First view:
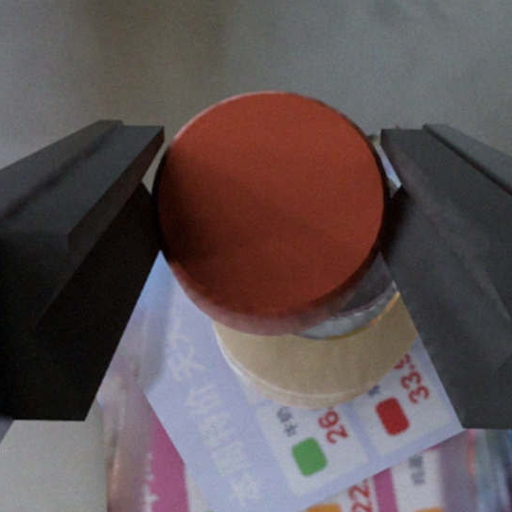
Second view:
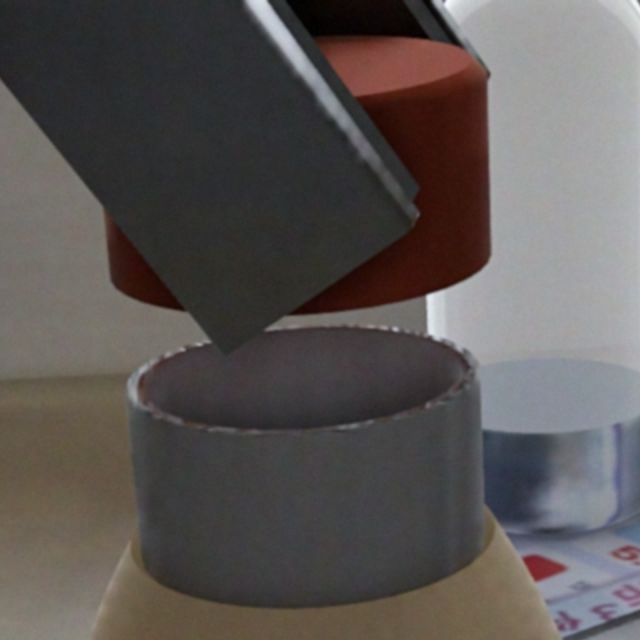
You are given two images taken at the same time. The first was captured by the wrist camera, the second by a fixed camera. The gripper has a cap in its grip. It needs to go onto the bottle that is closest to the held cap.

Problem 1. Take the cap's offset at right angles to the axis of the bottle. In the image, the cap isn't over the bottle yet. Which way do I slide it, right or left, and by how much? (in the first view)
Right, 11.5 mm
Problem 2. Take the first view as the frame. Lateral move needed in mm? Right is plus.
11.5 mm
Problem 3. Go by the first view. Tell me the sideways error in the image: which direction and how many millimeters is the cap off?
Left, 11.5 mm
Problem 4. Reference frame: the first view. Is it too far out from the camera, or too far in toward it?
Too far in toward the camera, 3.2 mm.
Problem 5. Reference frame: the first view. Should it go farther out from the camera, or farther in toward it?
Farther out from the camera, 3.2 mm.
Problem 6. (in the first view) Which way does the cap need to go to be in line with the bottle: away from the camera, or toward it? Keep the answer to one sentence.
It needs to go away from the camera.
